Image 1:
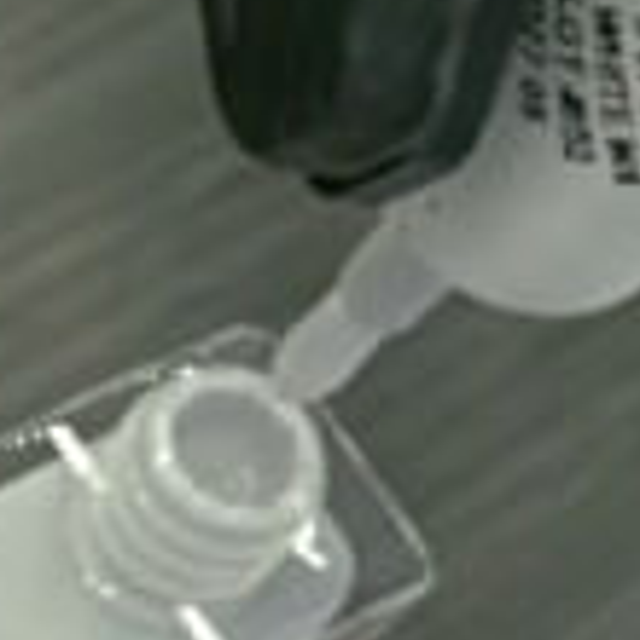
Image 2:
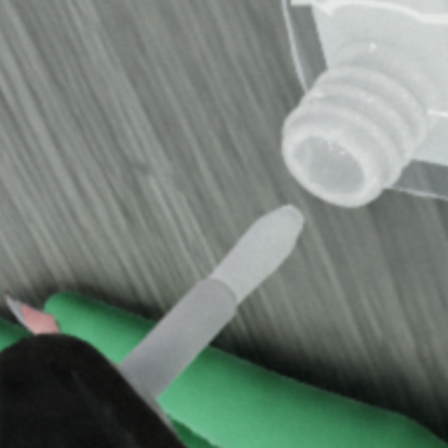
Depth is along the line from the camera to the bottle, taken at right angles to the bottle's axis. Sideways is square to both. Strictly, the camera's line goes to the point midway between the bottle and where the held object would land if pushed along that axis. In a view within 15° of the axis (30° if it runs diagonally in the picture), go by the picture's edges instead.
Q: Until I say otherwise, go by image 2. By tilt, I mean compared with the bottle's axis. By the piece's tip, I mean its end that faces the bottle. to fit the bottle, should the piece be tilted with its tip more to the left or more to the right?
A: left
